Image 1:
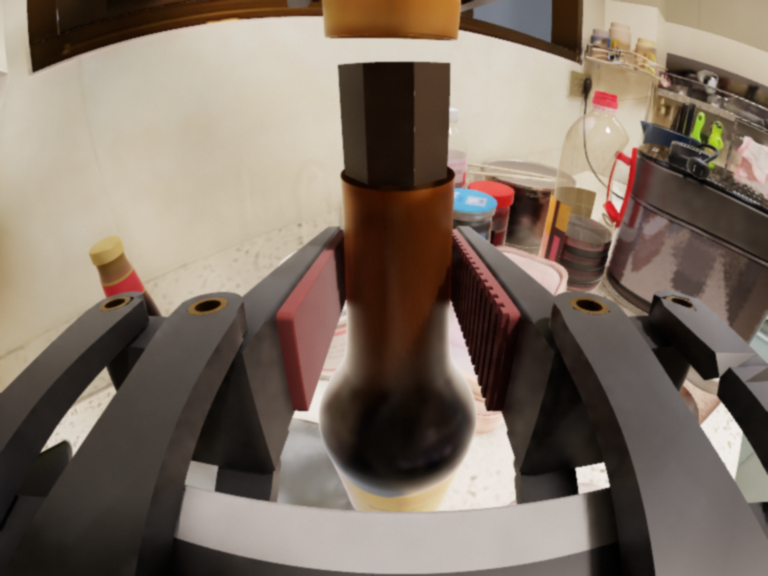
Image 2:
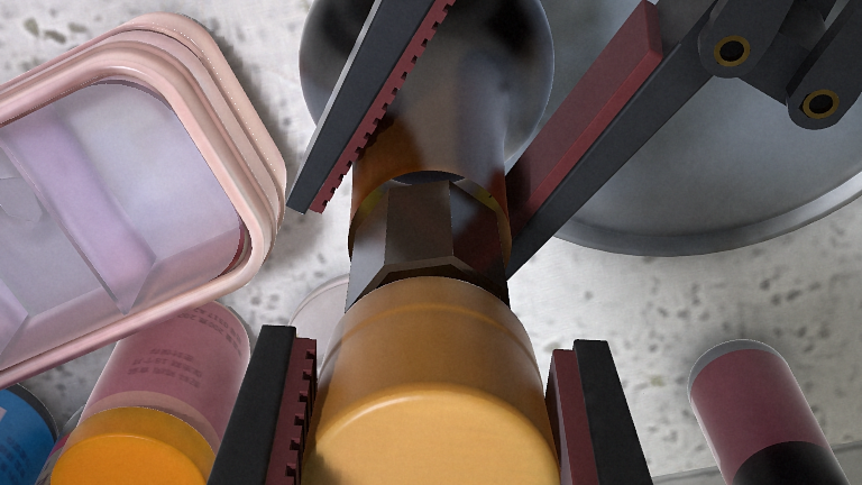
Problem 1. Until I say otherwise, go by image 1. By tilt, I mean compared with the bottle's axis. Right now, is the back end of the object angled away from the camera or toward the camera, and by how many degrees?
Toward the camera, 4 degrees

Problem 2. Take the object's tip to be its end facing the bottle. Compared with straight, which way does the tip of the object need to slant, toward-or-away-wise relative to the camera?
Toward the camera

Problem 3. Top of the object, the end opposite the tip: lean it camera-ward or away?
Away

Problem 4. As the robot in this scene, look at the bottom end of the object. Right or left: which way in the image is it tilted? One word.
left

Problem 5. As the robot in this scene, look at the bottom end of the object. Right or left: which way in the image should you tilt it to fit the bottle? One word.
right

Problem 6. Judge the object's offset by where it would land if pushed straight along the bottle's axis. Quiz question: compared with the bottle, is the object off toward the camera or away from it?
Away from it

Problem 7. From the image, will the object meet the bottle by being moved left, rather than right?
No

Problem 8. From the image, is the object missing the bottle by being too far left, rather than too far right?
Yes

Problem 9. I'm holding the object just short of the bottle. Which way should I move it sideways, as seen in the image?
Right.
